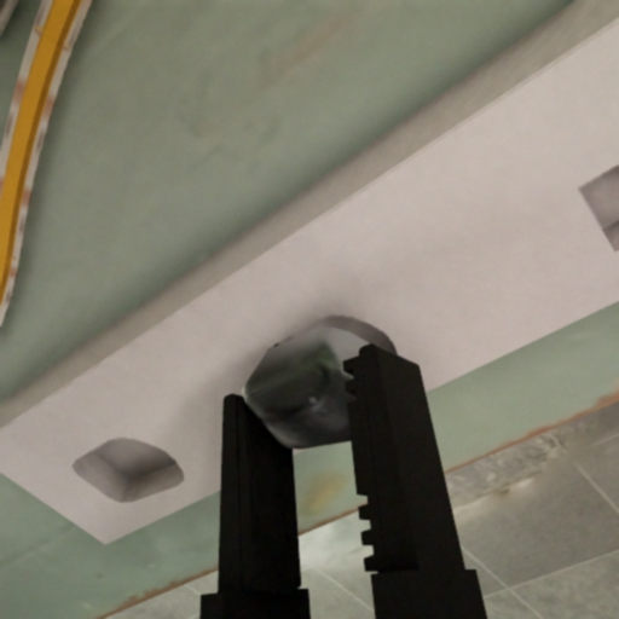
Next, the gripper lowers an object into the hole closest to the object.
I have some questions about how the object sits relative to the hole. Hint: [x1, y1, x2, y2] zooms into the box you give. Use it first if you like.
[180, 150, 480, 450]
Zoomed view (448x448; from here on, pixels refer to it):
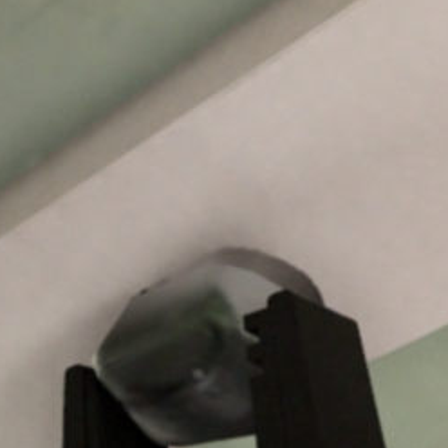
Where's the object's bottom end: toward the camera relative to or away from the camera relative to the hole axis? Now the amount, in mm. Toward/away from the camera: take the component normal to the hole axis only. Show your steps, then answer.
Leading end at (228, 326), hole at (229, 316)
Gap along the axis ≈ 6.4 mm
Pushed straight in, it lands at (230, 298)
Its miss has a component of 18.3 px toward the camera
Scale that way ≈ 5.13 px/mm
Offset = 18.3 / 5.13 = 3.6 mm
Answer: toward, 3.6 mm
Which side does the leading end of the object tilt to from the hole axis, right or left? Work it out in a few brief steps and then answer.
Leading end at (228, 326)
10 mm back along its center line: (207, 371)
If it were straight, that would be at (224, 375)
The difference has a component of 17.0 px left
At about 7.41 px/mm, that's 17.0 / 7.41 = 2.3 mm
Its rear end leans asin(2.3 / 10) = 13° that way, so its leading end points right
Answer: right
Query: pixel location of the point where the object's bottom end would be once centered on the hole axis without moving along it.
(227, 344)
